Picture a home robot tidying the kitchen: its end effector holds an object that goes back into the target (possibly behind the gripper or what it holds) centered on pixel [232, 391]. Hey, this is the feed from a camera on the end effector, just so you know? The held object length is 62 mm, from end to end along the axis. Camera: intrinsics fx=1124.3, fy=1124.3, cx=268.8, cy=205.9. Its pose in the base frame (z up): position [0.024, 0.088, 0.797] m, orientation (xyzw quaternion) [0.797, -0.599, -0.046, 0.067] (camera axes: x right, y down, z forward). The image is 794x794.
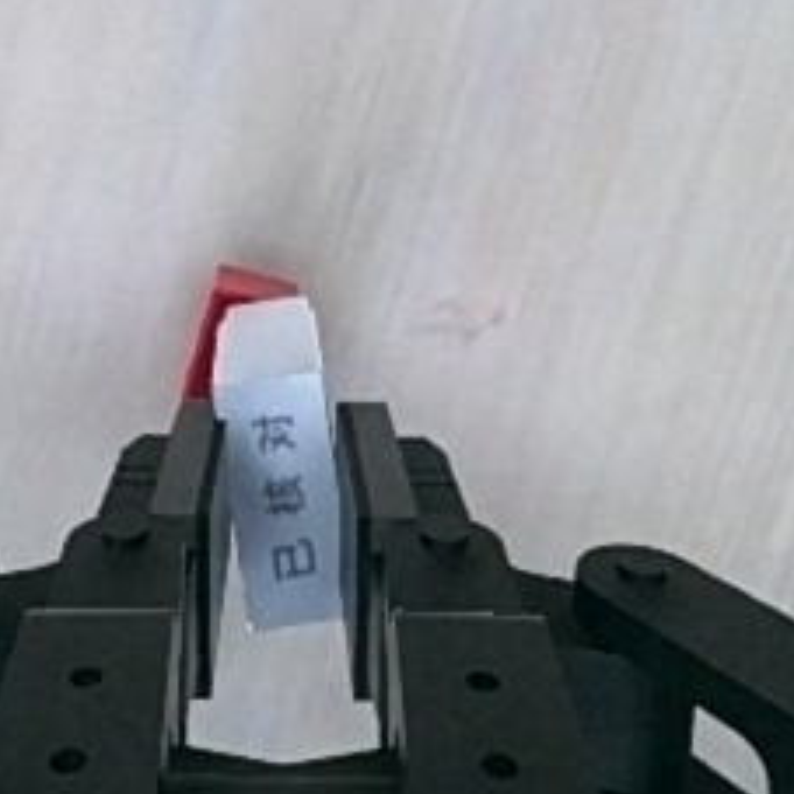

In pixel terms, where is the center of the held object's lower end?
[280, 392]
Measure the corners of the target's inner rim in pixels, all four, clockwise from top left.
[217, 292], [299, 315], [246, 487], [167, 465]
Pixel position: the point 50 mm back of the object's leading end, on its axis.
[283, 475]
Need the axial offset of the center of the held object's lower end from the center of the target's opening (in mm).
3 mm
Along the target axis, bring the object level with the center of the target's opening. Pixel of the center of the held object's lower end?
[280, 387]
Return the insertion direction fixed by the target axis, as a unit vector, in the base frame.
[0.00, 0.00, -1.00]
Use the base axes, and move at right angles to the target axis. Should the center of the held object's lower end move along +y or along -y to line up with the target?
+y
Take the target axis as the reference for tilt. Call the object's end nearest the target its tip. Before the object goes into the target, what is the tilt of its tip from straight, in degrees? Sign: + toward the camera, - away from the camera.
-5.3°
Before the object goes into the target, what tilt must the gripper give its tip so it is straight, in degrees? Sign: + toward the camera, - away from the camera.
+5.3°
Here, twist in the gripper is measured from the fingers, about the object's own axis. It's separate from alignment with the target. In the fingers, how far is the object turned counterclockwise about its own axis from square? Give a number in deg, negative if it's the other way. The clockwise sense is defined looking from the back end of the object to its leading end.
9.0
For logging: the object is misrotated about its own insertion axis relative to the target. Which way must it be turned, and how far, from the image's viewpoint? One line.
clockwise 24.8 degrees
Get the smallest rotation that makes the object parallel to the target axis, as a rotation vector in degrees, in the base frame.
[2, -5, 0]
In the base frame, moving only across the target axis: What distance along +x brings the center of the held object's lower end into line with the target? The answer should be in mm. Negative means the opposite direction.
-3
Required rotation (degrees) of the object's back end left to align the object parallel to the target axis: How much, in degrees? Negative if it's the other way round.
-0.4
